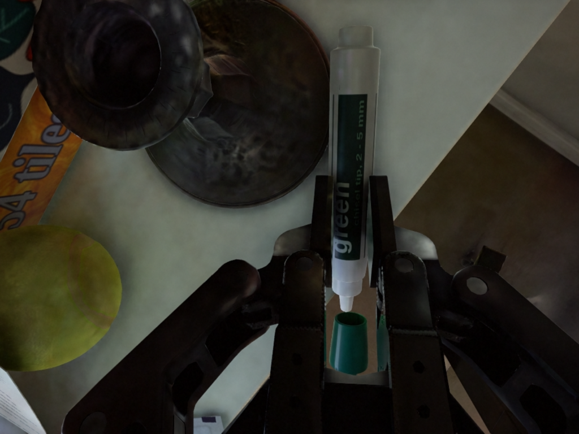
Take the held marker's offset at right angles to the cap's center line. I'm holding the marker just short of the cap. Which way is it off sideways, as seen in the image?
Left.
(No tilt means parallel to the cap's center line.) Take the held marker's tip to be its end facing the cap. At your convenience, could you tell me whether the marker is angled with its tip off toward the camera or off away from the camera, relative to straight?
Away
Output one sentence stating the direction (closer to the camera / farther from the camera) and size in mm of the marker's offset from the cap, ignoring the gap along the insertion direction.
The marker is 5 mm closer to the camera.
